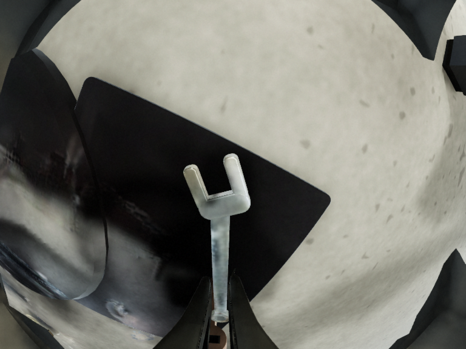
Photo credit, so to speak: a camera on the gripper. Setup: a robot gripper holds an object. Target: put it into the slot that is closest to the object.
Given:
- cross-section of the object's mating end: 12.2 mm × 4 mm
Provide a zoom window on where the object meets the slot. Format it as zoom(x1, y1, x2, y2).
zoom(180, 249, 280, 349)
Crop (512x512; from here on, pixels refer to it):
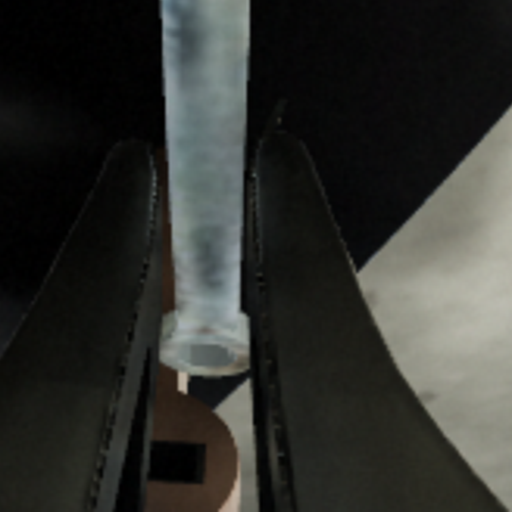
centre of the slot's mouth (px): (141, 459)
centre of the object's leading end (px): (208, 363)
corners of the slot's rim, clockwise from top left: (89, 437), (196, 445), (194, 481), (84, 473)
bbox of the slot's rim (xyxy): [84, 437, 196, 481]
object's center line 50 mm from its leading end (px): (204, 135)
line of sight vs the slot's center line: 26°
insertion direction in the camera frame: [-0.04, 0.95, 0.32]
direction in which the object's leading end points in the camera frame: [-0.03, 0.91, 0.40]
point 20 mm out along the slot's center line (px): (133, 390)
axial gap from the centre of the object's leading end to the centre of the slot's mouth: 11 mm
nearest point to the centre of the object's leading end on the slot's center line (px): (136, 422)
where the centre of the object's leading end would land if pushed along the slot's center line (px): (208, 403)
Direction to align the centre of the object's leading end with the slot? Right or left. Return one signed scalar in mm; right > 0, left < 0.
-9
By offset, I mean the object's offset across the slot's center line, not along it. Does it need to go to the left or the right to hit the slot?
left
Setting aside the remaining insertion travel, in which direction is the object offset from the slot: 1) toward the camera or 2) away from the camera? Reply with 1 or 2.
2
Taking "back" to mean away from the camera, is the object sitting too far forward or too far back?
too far back
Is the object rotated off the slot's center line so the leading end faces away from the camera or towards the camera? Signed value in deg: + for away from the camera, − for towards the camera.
+5
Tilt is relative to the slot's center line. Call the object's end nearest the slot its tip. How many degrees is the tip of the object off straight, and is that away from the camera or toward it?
5°, away from the camera
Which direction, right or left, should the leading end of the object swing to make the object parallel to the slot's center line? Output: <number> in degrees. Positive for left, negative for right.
+1
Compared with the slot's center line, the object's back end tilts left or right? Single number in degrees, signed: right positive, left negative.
-1
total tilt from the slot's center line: 5°
